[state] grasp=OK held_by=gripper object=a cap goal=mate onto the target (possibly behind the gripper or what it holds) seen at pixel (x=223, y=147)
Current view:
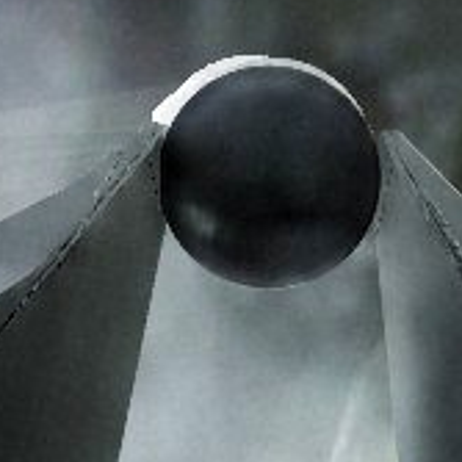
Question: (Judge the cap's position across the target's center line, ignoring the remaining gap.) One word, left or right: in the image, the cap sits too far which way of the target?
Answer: right
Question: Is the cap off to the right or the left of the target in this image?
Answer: The right
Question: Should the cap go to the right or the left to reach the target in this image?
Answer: The left
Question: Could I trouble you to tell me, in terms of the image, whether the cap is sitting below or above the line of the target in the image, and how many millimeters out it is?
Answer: Below, 2 mm
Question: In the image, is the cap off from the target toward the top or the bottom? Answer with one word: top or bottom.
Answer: bottom
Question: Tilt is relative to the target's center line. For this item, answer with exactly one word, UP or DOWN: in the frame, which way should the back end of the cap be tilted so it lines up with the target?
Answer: UP
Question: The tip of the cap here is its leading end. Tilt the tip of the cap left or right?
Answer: Right
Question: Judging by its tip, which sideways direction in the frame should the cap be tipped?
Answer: Right
